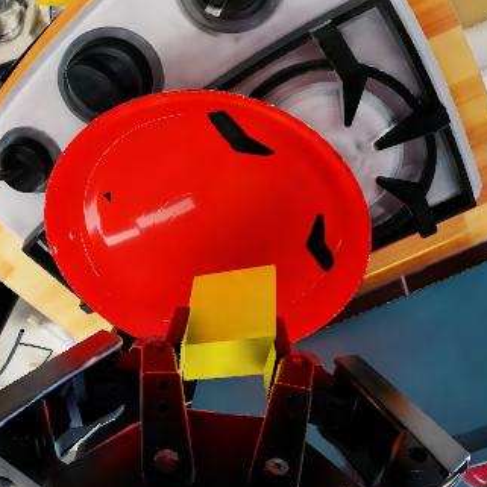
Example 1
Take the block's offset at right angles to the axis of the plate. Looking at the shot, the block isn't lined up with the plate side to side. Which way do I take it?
Left

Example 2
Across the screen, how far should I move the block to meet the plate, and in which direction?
19 mm to the left

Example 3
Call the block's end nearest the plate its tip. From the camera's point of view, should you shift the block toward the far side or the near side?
The far side

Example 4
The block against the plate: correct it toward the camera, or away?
away
